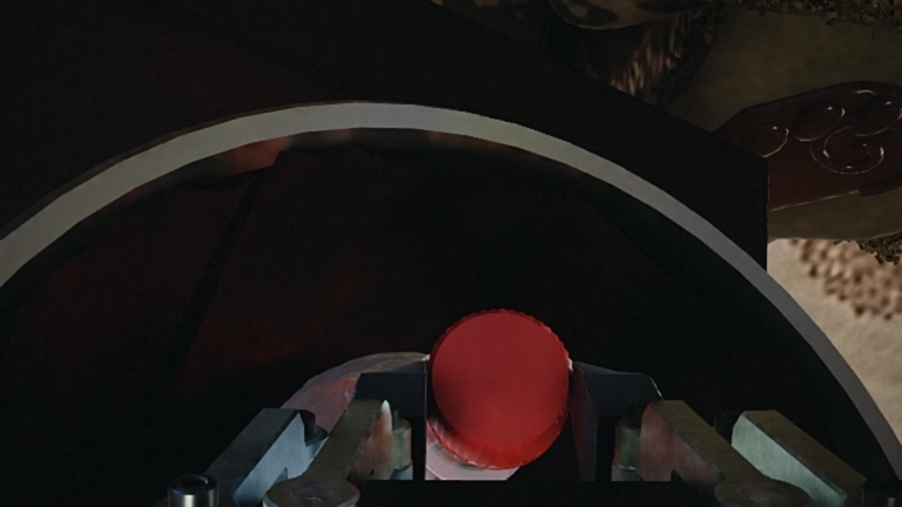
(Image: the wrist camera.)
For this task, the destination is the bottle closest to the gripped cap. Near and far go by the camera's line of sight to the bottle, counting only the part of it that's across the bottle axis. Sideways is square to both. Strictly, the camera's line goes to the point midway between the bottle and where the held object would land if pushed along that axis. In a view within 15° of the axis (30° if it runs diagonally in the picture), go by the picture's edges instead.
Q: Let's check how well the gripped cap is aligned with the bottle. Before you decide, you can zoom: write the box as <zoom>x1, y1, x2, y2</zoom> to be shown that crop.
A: <zoom>270, 207, 570, 507</zoom>
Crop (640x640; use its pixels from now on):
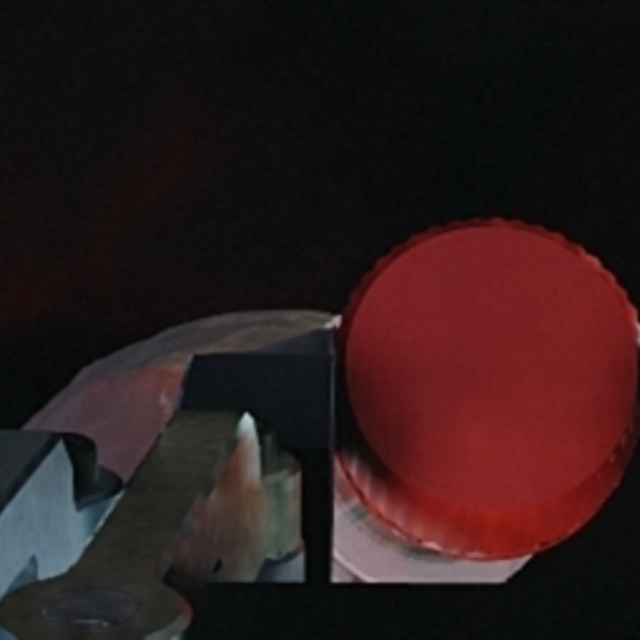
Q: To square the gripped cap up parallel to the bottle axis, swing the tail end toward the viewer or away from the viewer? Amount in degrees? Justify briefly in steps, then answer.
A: Leading end at (481, 409)
10 mm back along its center line: (487, 385)
If it were straight, that would be at (528, 378)
The difference has a component of 33.3 px toward the viewer
At about 8.58 px/mm, that's 33.3 / 8.58 = 3.9 mm
Its tail end leans asin(3.9 / 10) = 23° that way, so its leading end points away from the viewer
Answer: Away, 23 degrees
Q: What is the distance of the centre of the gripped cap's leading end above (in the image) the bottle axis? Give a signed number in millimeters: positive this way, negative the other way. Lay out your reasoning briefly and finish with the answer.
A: Leading end at (481, 409), bottle at (425, 443)
Gap along the axis ≈ 12.3 mm
Pushed straight on, it lands at (427, 445)
Its miss has a component of 2.7 px toward the bottom of the picture
Scale that way ≈ 9.65 px/mm
Offset = 2.7 / 9.65 = 0.3 mm
Answer: -0.3
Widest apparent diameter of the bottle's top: 313 px
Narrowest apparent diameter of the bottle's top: 264 px
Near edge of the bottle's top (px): (310, 519)
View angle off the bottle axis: 32 degrees
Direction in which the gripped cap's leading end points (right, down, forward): [-0.02, 0.36, 0.93]
